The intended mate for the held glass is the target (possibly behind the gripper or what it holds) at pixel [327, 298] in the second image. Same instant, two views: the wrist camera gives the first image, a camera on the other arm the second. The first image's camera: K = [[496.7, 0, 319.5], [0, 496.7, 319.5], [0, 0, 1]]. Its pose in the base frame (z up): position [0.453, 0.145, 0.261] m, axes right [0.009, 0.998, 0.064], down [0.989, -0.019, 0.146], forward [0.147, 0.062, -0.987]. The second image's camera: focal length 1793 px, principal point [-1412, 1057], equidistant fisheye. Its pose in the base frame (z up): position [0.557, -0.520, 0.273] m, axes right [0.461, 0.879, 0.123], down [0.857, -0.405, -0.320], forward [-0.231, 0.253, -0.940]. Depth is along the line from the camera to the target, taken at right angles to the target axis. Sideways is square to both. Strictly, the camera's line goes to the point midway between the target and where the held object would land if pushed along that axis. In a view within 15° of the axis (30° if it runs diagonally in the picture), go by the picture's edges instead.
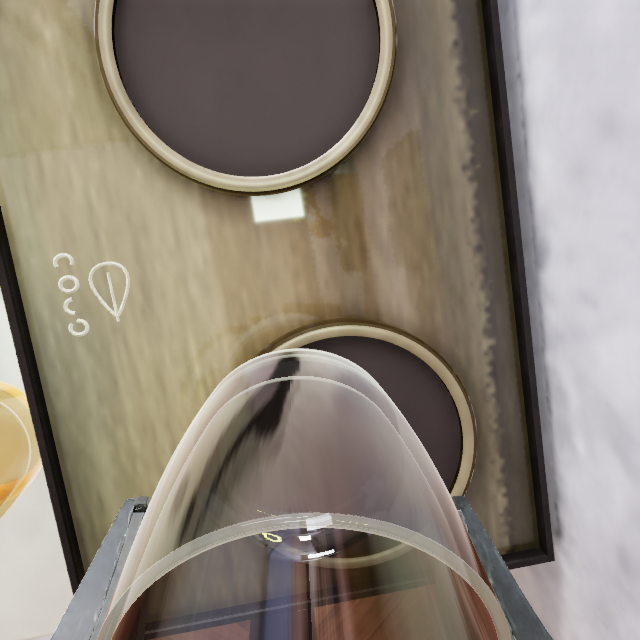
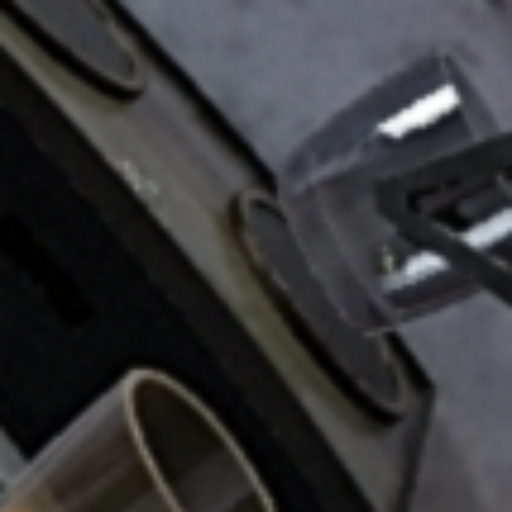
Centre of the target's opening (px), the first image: [348, 451]
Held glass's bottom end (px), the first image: [298, 437]
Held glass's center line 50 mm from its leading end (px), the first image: [302, 559]
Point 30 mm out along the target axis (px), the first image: [361, 493]
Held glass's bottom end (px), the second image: [324, 249]
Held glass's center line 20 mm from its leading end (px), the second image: [368, 224]
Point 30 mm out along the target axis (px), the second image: [384, 248]
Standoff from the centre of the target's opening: 14.5 mm
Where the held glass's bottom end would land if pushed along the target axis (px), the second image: [296, 274]
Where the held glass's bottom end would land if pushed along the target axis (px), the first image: [297, 421]

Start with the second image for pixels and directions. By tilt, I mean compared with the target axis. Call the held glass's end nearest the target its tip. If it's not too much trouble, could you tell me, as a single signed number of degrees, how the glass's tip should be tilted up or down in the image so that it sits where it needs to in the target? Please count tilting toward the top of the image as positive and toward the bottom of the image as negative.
-10°

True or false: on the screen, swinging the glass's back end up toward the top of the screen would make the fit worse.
False

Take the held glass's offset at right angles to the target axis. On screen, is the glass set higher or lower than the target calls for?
higher

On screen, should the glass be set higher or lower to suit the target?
lower

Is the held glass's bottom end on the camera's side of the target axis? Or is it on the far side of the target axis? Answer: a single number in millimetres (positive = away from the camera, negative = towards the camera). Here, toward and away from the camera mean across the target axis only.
-17.1

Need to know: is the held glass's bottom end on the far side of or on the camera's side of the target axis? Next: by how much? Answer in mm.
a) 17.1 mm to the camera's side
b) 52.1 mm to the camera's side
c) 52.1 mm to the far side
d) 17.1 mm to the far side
a
